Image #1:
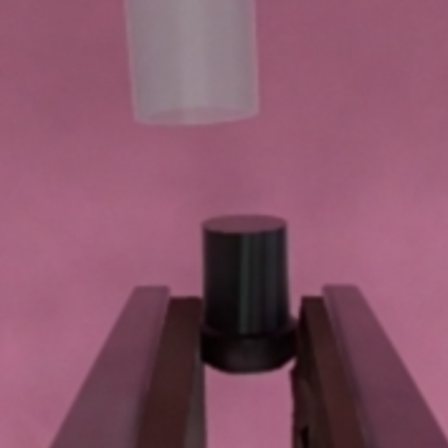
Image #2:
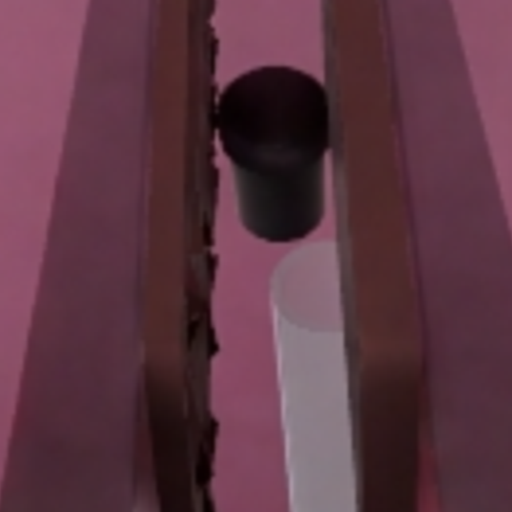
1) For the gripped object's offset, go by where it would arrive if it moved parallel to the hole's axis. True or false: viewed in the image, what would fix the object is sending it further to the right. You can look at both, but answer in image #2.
True
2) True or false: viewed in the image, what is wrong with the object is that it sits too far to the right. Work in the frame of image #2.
False
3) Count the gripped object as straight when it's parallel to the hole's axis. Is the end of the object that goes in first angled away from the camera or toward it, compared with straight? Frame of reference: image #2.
away
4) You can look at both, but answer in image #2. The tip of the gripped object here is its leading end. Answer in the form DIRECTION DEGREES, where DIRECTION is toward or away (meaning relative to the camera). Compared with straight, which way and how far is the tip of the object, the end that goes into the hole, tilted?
away 4
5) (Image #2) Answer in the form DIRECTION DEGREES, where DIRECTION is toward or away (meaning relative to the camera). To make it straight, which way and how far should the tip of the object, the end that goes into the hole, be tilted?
toward 4
